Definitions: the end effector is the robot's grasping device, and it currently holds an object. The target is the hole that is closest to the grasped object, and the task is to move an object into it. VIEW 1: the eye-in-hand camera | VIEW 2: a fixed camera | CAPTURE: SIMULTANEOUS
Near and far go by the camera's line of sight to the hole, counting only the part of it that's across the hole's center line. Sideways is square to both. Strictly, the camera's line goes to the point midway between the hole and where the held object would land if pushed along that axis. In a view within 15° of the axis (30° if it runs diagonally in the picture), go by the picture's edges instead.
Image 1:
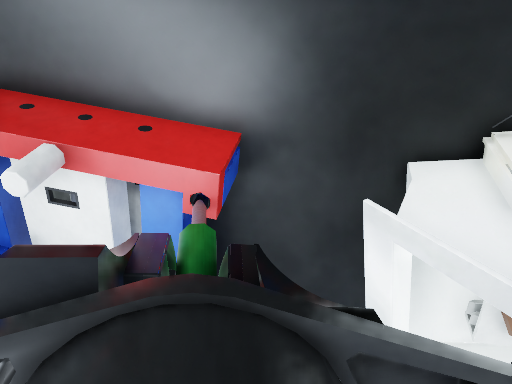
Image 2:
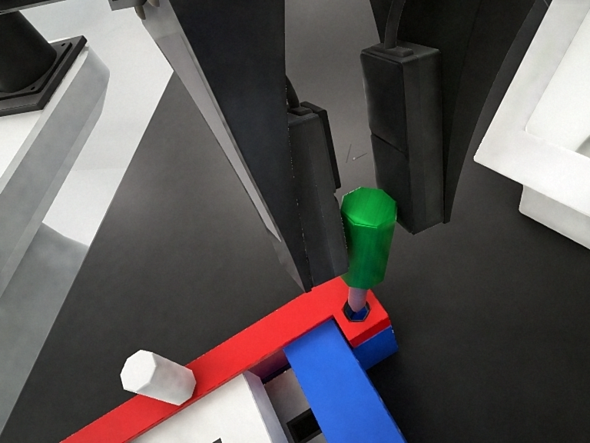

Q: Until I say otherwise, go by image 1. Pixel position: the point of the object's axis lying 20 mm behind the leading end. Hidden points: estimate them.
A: (198, 230)
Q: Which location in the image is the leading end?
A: (199, 202)
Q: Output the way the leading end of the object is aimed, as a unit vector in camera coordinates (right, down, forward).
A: [-0.09, -0.54, 0.83]
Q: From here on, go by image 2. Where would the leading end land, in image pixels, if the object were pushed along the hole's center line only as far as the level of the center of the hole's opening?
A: (356, 308)
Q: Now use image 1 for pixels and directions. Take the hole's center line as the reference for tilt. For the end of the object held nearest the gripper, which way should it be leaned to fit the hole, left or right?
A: left
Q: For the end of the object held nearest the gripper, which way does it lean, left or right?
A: right
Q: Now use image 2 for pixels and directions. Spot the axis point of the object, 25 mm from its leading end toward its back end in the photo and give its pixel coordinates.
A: (361, 268)
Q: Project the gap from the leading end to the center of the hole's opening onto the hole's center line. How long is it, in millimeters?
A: 0 mm
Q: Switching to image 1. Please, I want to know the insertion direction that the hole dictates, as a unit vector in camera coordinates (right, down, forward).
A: [0.18, -0.52, 0.83]
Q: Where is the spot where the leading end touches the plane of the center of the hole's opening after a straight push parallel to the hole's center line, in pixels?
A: (200, 201)
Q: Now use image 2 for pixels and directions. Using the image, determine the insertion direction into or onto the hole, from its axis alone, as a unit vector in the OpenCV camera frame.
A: [0.29, 0.52, 0.80]
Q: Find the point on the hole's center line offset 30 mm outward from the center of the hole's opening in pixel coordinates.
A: (339, 273)
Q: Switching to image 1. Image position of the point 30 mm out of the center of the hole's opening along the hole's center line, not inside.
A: (176, 244)
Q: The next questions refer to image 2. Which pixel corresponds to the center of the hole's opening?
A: (356, 309)
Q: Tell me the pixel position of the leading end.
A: (356, 308)
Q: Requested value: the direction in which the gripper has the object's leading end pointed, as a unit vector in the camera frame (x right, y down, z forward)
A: [0.05, 0.65, 0.76]
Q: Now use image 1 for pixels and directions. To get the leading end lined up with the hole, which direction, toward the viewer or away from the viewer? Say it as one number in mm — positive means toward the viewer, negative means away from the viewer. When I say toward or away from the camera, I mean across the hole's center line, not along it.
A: 0
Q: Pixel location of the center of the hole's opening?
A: (199, 202)
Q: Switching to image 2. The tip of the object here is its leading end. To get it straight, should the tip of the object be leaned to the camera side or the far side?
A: Lean it 3° to the far side.
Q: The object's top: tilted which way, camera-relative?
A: Away from the camera.
